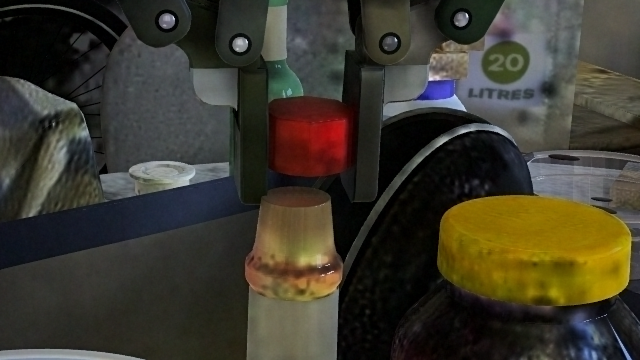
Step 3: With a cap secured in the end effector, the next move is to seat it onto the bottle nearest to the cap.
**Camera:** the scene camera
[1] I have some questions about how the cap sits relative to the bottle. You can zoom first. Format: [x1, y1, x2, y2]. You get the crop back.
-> [210, 100, 370, 260]
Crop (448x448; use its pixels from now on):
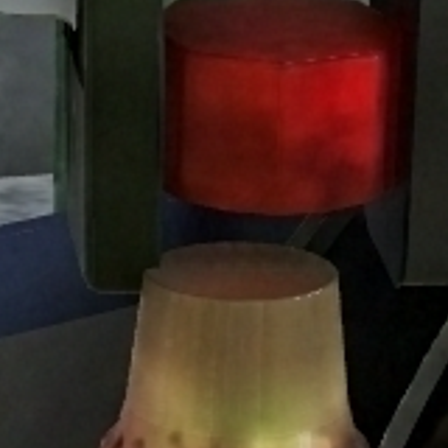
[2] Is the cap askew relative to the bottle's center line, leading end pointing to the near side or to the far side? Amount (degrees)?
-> 3.0° to the far side
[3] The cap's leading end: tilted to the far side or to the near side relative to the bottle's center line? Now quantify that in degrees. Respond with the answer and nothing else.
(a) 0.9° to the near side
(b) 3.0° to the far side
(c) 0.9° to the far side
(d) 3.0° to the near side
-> b
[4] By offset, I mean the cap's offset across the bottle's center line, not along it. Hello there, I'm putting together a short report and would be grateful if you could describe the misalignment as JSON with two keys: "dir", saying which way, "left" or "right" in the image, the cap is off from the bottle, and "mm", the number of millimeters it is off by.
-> {"dir": "right", "mm": 2.4}
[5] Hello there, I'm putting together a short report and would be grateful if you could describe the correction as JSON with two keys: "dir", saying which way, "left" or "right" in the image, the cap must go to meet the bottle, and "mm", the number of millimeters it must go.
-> {"dir": "left", "mm": 2.4}
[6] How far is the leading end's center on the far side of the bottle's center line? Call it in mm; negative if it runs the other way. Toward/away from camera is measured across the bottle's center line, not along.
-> 9.2
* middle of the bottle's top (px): (241, 269)
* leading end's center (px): (269, 170)
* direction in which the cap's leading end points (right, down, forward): [-0.04, 0.94, 0.34]
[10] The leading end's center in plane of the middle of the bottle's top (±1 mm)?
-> no
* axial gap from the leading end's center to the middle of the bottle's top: 7.0 mm
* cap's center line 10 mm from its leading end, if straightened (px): (271, 69)
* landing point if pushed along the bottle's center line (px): (267, 241)
